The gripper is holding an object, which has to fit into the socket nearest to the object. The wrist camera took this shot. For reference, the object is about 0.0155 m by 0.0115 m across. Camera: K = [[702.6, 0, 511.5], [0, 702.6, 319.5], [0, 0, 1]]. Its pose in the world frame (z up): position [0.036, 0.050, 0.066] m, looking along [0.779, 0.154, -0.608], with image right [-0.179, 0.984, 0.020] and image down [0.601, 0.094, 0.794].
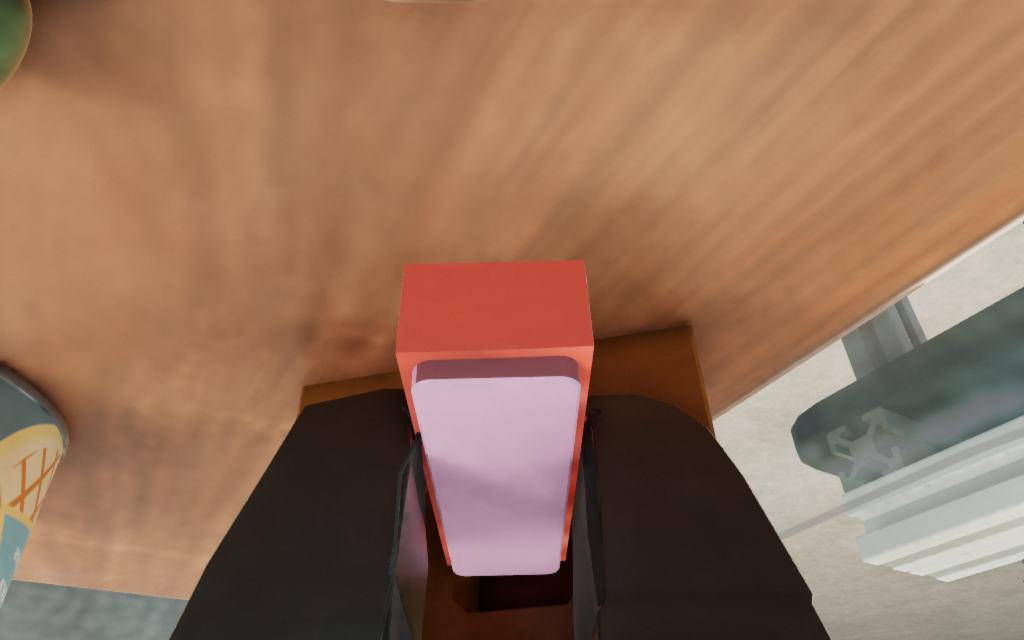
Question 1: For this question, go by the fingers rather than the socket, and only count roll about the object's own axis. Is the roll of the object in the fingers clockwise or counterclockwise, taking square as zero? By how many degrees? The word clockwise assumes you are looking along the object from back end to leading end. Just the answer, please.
counterclockwise, 0.8°
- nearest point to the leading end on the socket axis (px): (507, 551)
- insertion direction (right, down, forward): [0.25, 0.59, 0.77]
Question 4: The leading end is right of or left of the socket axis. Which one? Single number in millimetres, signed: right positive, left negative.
-0.1
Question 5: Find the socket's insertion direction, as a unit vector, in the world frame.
[0.91, 0.42, 0.00]
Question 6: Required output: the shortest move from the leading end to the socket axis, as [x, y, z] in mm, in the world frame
[0.0, 0.1, 2.2]
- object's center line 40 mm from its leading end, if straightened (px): (394, 380)
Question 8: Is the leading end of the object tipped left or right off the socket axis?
left
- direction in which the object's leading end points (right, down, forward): [0.01, 0.62, 0.79]
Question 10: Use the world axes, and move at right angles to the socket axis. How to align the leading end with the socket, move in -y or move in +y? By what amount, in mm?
+y, 0.1 mm
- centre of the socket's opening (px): (512, 559)
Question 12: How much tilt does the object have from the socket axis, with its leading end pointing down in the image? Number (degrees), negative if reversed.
0.9
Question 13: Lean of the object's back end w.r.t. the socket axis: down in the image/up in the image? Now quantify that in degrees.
up, 0.9°
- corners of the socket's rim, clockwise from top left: (454, 520), (571, 506), (577, 603), (451, 614)
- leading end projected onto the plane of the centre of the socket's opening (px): (511, 543)
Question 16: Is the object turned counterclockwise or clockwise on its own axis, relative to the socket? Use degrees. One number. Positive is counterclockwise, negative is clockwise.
0.2
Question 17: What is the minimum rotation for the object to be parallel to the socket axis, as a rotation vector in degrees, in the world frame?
[0, 1, 14]
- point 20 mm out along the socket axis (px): (469, 502)
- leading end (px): (506, 535)
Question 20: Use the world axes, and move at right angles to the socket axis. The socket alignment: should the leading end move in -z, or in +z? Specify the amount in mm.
+z, 2.2 mm
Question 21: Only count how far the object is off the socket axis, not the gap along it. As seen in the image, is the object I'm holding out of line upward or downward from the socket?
upward
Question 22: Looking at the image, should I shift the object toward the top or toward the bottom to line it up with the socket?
Shift it toward the bottom of the image.
